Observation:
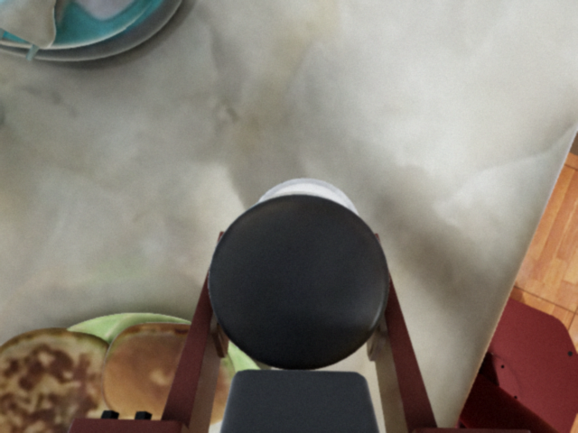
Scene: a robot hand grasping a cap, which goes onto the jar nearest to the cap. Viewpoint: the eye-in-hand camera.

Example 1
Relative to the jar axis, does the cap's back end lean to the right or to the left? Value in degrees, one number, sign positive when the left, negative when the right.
1
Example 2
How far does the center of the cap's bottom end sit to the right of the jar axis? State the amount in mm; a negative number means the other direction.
-3.0
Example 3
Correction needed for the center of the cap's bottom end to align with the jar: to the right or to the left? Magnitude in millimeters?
3.0 mm right
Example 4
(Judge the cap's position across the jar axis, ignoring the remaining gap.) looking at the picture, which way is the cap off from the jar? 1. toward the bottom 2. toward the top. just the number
1
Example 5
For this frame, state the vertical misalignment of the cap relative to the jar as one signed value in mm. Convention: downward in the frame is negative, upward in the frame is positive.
-10.0 mm
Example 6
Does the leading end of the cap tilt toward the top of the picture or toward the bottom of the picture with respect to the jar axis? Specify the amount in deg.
9° up
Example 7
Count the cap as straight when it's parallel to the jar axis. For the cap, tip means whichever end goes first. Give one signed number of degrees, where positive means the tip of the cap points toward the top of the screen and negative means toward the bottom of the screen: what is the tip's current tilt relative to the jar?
9
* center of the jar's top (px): [305, 235]
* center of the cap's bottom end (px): [297, 265]
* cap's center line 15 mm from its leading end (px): [298, 278]
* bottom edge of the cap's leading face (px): [297, 335]
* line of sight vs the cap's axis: 15°
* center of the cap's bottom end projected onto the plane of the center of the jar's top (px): [297, 262]
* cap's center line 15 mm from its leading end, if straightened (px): [299, 270]
